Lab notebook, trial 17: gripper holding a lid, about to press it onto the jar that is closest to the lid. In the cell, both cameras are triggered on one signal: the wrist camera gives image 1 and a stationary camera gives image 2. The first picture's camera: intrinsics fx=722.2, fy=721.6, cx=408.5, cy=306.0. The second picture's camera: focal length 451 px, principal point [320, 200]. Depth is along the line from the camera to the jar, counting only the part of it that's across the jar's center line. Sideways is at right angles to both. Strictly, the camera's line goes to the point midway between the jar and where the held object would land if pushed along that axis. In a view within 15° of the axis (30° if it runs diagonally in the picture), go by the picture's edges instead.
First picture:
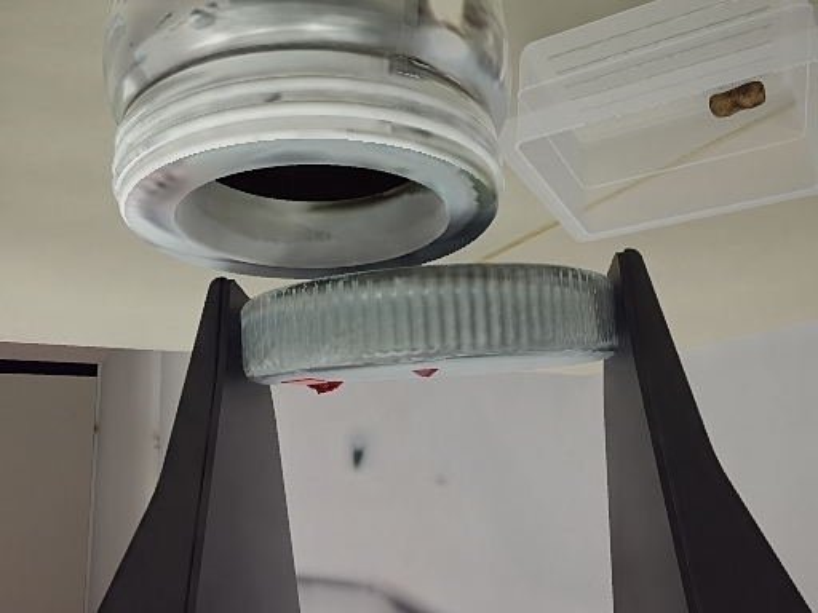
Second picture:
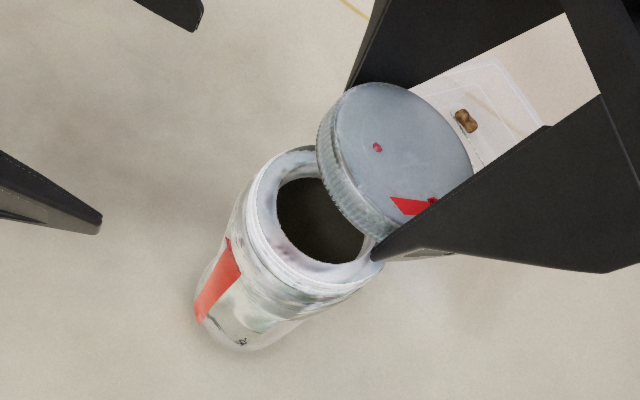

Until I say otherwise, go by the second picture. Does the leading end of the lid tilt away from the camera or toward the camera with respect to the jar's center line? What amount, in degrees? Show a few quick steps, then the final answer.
If it were straight, the lid would be seen about 42° from end-on
It's seen about 48° from end-on
Its back end leans 48 - 42 = 6° away from the camera, so its leading end points toward the camera
Final answer: toward, 6°
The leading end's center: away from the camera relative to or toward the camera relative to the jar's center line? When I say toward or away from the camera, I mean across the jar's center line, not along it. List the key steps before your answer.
The second picture: leading end at [389, 170], jar at [330, 210]
The first picture: leading end at [426, 298], jar at [315, 225]
Let g be the gap along the axis, d the offset away from the second picture's camera, and s the offset to the right in the second picture
s ≈ 4.4 mm
In the second picture it looks 21.4 mm out along the axis: 0.55 g + 0.84 d - 0.03 s = 21.4
In the first picture it looks 10.8 mm out along the axis: 0.93 g + 0.22 d + 0.3 s = 10.8
Solving: g = 4.9 mm, d = 22.4 mm
Final answer: away
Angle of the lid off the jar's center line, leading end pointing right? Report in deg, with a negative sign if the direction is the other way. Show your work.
Leading end at [389, 170]
10 mm back along its center line: [409, 155]
If it were straight, that would be at [406, 154]
The difference has a component of 2.9 px right
At about 3.45 px/mm, that's 2.9 / 3.45 = 0.8 mm
Its back end leans asin(0.8 / 10) = 5° that way, so its leading end points left
Final answer: -5
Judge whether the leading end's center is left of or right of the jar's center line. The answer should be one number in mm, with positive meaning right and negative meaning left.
+4.4
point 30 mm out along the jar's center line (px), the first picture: [321, 477]
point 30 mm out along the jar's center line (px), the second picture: [378, 159]
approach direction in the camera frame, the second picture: [-0.36, 0.42, 0.83]
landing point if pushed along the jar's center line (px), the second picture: [381, 178]
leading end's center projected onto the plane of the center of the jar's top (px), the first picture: [424, 266]
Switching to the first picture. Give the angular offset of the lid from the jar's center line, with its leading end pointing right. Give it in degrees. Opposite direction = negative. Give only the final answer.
-1
